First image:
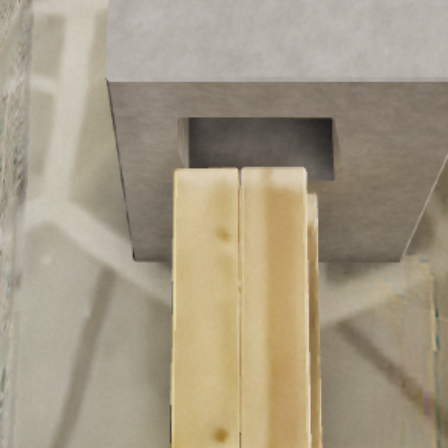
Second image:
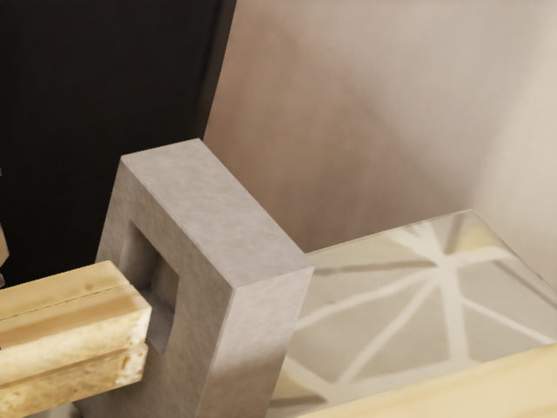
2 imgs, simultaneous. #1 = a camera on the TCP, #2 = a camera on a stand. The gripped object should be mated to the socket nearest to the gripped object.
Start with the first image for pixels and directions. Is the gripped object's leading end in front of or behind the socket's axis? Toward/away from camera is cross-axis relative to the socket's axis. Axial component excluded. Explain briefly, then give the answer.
The first image: leading end at (247, 190), socket at (259, 150)
The second image: leading end at (126, 319), socket at (146, 288)
Let g be the gap along the axis, d the offset away from the first image's camera, and s the offset to the right in the first image
s ≈ -2.4 mm
In the first image it looks 7.3 mm out along the axis: 0.92 g + 0.38 d = 7.3
In the second image it looks 7.1 mm across the axis (down is positive): 0.69 d + 0.72 s = 7.1
Solving: g = 2.7 mm, d = 12.8 mm
Answer: Behind

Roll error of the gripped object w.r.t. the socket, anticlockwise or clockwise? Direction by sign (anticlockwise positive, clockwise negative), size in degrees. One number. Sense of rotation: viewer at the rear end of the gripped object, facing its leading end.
3

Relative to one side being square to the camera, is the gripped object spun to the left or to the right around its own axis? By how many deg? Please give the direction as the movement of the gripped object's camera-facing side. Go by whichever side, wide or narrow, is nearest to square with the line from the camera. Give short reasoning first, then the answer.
Across its leading end, its midline runs from (178, 191) to (317, 190)
Square to the camera, that would run from (178, 190) to (317, 190)
So it's rolled about 1° to the left
Answer: Left, 1°

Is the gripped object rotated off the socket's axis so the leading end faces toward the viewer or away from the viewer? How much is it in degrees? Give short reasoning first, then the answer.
If it were straight, the gripped object would be seen about 69° from end-on
It's seen about 70° from end-on
Its rear end leans 70 - 69 = 1° away from the viewer, so its leading end points toward the viewer
Answer: Toward, 1°

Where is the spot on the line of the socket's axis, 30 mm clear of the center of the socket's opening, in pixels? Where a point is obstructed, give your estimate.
(262, 315)

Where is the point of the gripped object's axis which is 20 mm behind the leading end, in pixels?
(248, 295)

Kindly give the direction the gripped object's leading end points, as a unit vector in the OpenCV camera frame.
[0.01, -0.92, 0.39]

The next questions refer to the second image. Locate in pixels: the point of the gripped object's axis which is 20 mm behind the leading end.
(67, 336)

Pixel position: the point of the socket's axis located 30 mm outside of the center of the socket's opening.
(57, 313)

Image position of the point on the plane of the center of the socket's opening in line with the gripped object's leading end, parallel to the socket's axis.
(134, 316)

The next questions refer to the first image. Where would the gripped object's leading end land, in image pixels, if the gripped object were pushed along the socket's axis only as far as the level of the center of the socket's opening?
(247, 176)
